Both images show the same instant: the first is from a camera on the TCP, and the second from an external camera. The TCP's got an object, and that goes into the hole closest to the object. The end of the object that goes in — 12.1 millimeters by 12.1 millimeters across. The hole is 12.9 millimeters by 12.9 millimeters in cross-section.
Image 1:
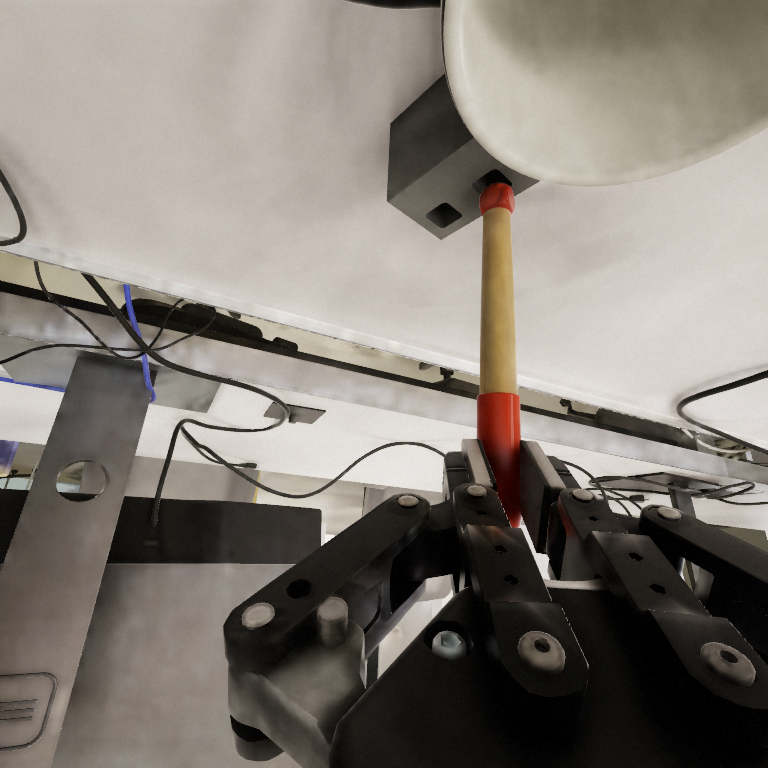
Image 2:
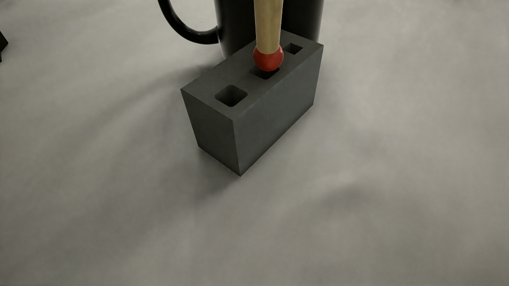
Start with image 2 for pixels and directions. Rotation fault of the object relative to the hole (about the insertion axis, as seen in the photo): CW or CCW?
CW
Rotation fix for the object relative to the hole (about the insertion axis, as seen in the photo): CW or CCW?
CCW
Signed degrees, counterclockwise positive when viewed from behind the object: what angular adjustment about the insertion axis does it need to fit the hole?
+14.5
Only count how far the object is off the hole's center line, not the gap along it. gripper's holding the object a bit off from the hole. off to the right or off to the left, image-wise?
to the right
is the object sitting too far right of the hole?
yes
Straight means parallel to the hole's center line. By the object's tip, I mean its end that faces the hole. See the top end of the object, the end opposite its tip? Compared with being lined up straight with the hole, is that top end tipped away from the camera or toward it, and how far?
Toward the camera, 8.7 degrees.
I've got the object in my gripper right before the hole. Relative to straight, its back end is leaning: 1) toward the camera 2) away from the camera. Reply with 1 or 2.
1
